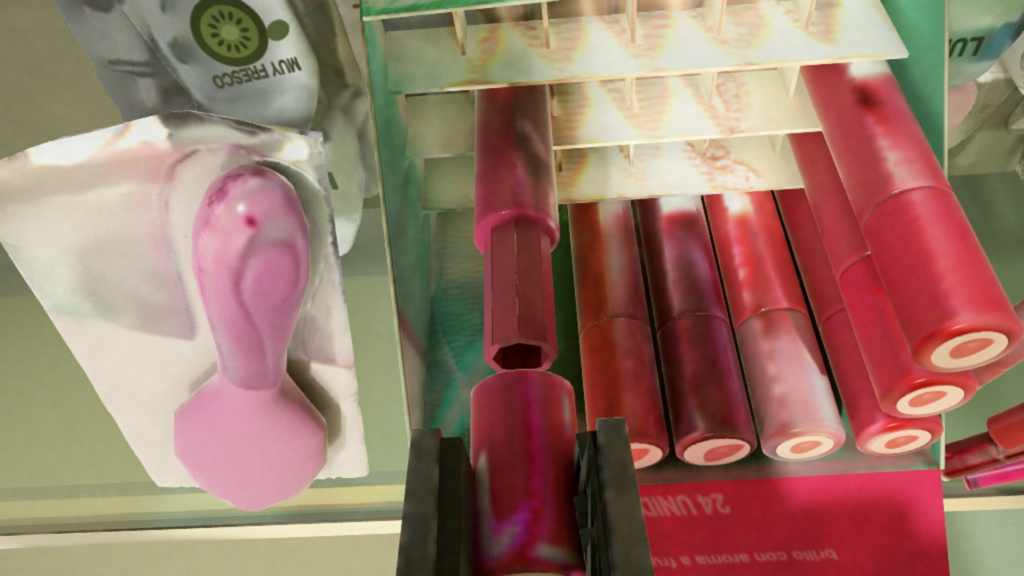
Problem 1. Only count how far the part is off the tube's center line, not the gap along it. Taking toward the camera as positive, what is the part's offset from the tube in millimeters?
3.4 mm
